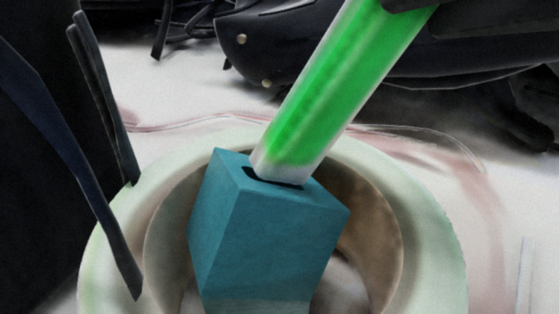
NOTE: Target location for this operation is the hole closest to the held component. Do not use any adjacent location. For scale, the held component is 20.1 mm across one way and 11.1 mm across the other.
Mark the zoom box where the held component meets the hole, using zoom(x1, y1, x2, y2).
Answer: zoom(220, 0, 490, 270)
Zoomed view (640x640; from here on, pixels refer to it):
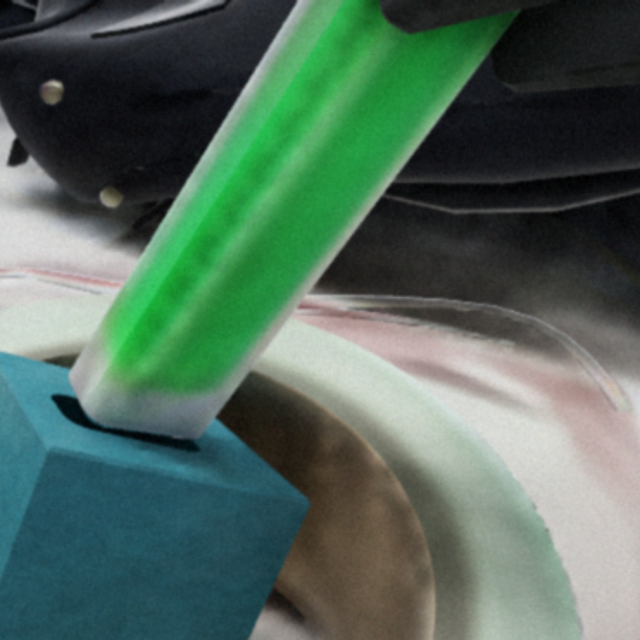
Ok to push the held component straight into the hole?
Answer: No. Tilt the held component's rear end 11° left and 15° away from the camera, pivoting on its leading end. Twist it 11° clockwise, as seen from its rear end. Shift the held component 1 mm towards the camera. Then push it straight in.
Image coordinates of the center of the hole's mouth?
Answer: (126, 422)
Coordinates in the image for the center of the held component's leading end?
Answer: (133, 410)
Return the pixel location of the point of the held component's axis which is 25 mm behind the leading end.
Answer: (233, 263)
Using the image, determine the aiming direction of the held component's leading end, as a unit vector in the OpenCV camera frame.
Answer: [-0.50, 0.74, 0.45]
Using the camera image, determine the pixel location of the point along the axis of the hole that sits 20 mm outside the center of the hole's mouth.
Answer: (179, 286)
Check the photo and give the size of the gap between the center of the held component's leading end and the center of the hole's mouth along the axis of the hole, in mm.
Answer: 2
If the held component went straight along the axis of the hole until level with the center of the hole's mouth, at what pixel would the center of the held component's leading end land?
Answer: (128, 422)
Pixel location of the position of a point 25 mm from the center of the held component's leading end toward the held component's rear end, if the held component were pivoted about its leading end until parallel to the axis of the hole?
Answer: (200, 237)
